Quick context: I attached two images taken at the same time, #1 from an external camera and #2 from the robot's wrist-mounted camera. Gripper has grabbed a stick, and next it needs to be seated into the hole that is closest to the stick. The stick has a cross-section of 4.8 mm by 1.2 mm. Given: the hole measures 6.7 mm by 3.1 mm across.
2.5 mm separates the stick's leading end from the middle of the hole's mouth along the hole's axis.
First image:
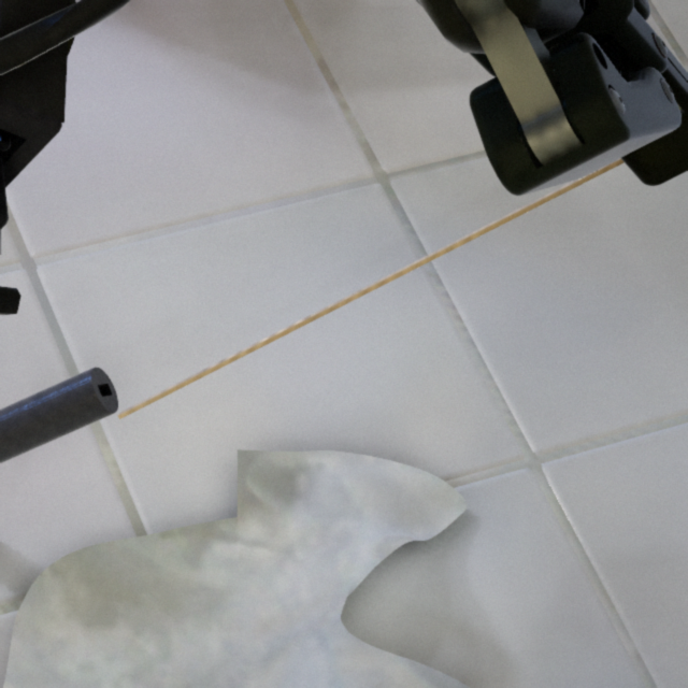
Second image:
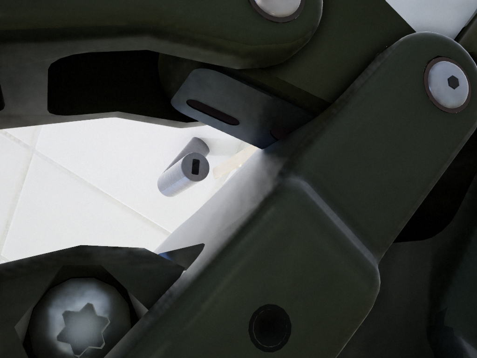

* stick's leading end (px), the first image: (120, 415)
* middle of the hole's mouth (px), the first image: (104, 390)
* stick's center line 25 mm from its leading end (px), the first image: (203, 373)
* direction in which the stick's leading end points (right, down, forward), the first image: [-0.84, 0.42, 0.34]
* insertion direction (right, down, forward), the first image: [-0.87, 0.38, 0.31]
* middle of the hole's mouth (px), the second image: (195, 166)
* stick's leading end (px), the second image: (214, 174)
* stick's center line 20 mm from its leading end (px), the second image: (230, 164)
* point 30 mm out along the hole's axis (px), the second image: (221, 149)
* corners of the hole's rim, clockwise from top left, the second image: (192, 158), (199, 159), (198, 175), (191, 173)
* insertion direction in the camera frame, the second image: [-0.39, 0.20, 0.90]
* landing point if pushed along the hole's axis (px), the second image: (212, 175)
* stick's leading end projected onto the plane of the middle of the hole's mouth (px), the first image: (112, 419)
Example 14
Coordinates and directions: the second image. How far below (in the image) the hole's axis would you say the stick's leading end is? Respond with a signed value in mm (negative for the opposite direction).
3
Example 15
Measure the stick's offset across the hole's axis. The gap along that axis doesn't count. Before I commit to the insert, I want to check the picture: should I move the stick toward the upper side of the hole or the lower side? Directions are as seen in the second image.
Move it toward the upper side in the picture.
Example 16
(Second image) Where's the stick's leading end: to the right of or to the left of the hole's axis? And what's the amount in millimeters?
7 mm right
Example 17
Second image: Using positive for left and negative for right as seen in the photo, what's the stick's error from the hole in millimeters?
-7 mm
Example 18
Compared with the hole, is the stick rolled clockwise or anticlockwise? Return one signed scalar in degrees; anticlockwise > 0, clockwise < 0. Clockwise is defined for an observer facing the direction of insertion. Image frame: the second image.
12.5
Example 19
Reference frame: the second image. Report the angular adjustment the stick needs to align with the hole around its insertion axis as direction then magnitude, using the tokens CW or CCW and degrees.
CW 12.5
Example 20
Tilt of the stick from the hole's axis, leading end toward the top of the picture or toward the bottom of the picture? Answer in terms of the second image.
up
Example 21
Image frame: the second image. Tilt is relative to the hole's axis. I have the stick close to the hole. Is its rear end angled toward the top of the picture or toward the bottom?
Bottom
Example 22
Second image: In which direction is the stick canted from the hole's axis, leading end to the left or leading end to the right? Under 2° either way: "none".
right
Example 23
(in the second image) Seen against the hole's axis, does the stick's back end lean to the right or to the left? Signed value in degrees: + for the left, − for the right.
2.9
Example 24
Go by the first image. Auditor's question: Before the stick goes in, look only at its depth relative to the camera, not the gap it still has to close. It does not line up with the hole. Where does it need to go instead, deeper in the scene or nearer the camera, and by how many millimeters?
Deeper in the scene, 3 mm
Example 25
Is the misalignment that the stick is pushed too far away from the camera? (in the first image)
No
